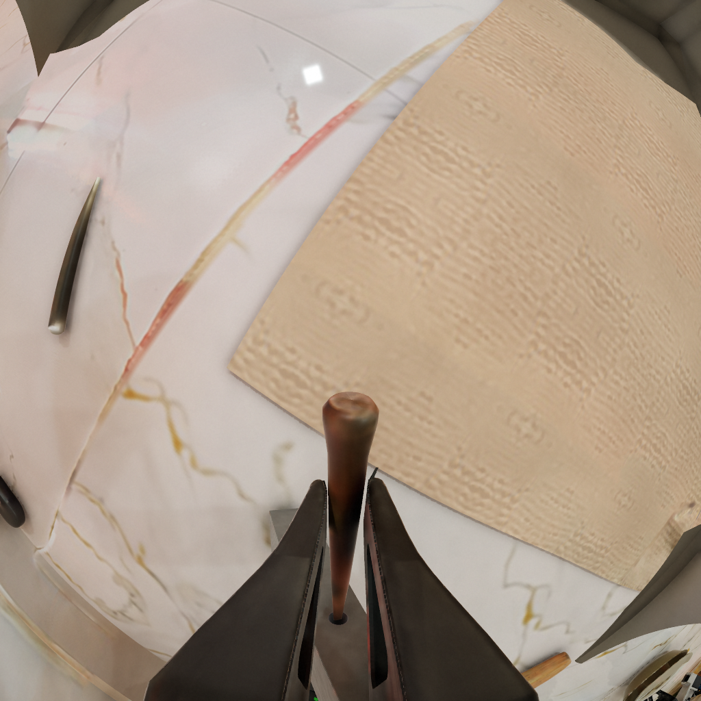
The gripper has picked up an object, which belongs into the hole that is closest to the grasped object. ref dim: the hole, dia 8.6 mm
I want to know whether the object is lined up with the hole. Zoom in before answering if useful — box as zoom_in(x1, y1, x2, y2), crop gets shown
zoom_in(310, 560, 410, 660)
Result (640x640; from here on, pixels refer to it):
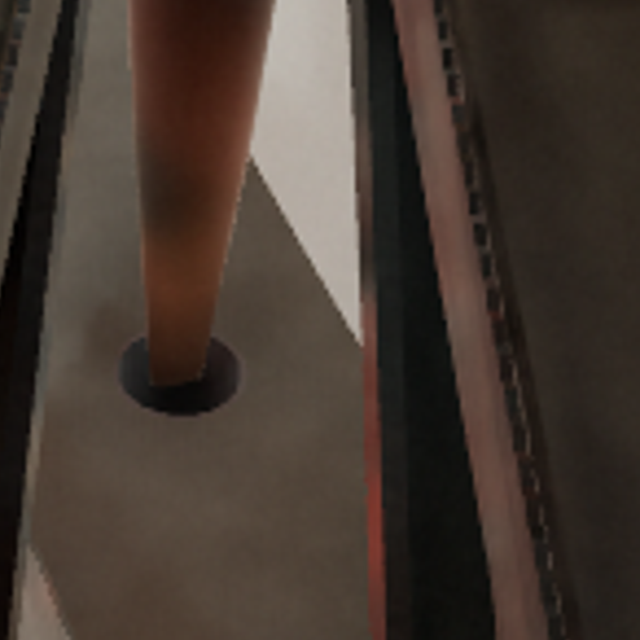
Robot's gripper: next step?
Swing the object's tail end 12 degrees away from the camera, pivoting on its leading end. Move the object 2.2 mm away from the camera. Then slide it straight in.
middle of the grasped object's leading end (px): (176, 381)
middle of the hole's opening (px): (179, 372)
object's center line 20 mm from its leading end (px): (186, 246)
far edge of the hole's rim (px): (182, 329)
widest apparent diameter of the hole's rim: 123 px
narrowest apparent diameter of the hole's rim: 85 px
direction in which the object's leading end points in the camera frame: [-0.06, 0.95, 0.30]
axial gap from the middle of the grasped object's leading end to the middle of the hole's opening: 1.5 mm
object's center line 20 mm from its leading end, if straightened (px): (188, 198)
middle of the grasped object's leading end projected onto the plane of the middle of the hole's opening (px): (175, 393)
